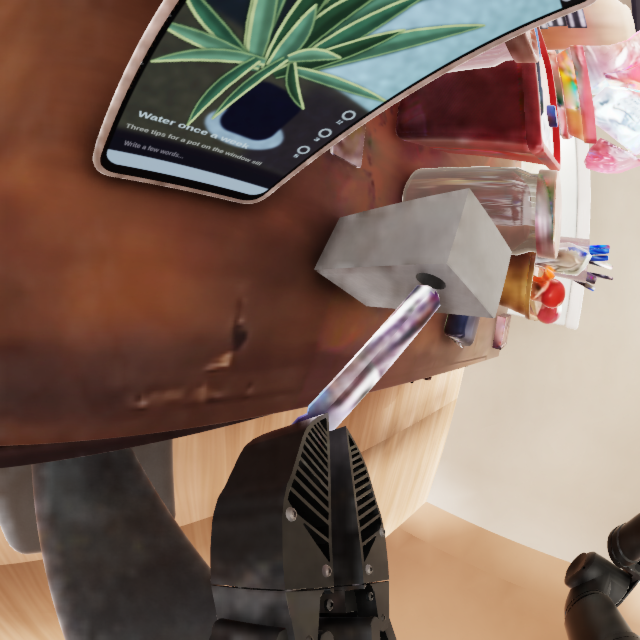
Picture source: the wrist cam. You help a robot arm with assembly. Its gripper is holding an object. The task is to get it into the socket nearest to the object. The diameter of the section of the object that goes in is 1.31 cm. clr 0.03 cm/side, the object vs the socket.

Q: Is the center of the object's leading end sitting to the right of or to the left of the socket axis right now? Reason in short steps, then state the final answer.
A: Leading end at x=431, y=291, socket at x=430, y=281
Gap along the axis ≈ 4.3 mm
Pushed straight in, it lands at x=434, y=283
Its miss has a component of 4.2 px to the right
Scale that way ≈ 2.34 px/mm
Offset = 4.2 / 2.34 = 1.8 mm
Final answer: right
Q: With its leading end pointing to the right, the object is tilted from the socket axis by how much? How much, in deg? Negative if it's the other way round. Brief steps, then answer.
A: Leading end at x=431, y=291
50 mm back along its center line: x=352, y=383
If it were straight, that would be at x=386, y=404
The difference has a component of 39.6 px to the left
At about 2.54 px/mm, that's 39.6 / 2.54 = 15.6 mm
Its rear end leans asin(15.6 / 50) = 18° that way, so its leading end points to the right
Final answer: +18
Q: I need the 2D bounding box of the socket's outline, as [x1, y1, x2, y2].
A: [415, 272, 445, 289]
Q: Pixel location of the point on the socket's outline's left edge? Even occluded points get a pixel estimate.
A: x=415, y=275
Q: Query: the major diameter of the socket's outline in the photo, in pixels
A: 32
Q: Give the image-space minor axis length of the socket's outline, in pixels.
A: 13
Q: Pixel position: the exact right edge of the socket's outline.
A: x=445, y=287
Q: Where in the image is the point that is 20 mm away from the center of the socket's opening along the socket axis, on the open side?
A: x=414, y=324
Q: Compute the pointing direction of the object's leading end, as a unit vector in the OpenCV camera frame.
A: [0.67, -0.73, 0.10]
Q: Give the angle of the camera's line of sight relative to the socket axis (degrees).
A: 67
